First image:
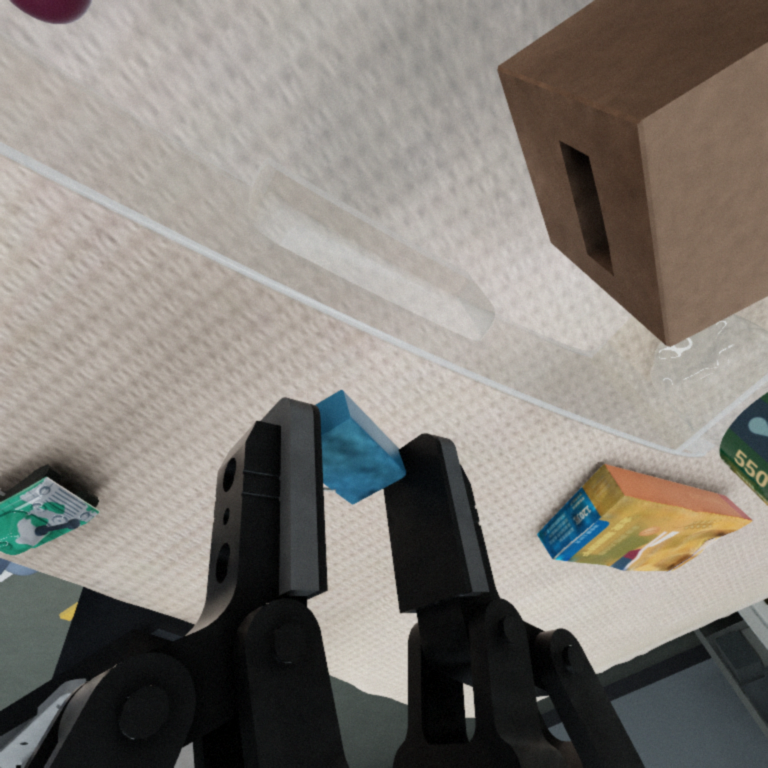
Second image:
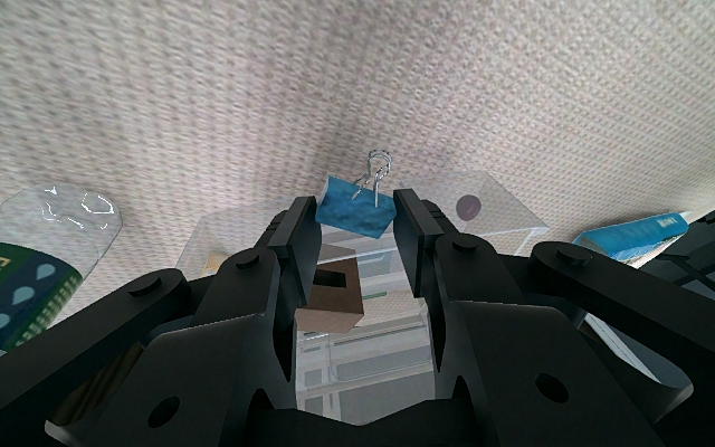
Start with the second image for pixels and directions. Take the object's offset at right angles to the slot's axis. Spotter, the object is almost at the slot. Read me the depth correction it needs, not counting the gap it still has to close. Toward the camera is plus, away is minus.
-20 mm

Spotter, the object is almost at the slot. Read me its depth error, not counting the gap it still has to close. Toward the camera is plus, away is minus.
+20 mm

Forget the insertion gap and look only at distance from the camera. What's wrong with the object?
Too close to the camera.

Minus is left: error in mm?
-3 mm

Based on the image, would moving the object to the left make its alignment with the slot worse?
Yes

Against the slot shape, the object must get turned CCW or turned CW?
CCW

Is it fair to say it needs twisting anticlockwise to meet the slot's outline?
Yes
